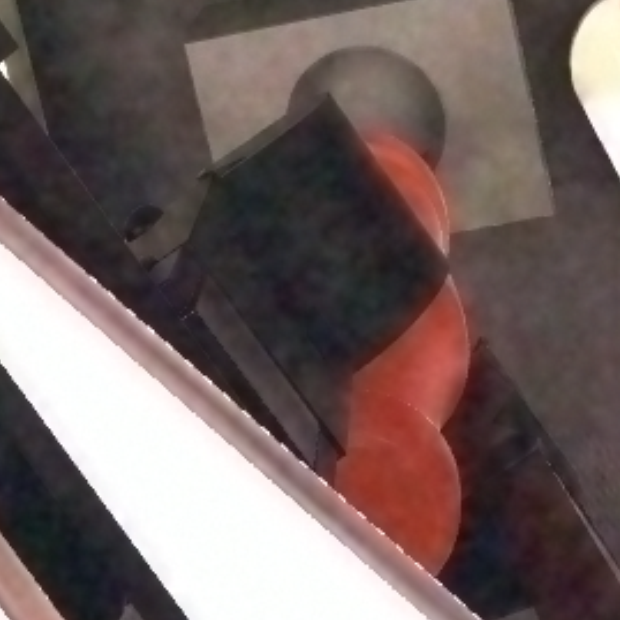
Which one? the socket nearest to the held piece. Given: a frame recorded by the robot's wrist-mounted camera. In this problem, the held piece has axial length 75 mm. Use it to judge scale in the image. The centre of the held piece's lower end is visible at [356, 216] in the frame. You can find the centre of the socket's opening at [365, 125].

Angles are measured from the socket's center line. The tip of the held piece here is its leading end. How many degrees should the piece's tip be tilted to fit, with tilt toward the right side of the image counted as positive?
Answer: 3°

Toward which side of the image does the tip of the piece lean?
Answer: Left

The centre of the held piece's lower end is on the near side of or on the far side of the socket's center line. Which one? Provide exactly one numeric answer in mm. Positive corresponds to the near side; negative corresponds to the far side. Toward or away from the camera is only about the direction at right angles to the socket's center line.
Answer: -0.3

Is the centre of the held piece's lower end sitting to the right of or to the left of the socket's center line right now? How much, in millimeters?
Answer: Right, 0.6 mm

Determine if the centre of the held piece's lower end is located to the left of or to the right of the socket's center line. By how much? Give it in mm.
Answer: Right, 0.6 mm

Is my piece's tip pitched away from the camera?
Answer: Yes.
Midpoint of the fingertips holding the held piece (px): [370, 274]
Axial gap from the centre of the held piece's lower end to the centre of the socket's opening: 35.0 mm
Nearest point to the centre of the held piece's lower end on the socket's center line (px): [352, 214]
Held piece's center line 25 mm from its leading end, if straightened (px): [344, 302]
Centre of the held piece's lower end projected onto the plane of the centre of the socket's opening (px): [368, 127]
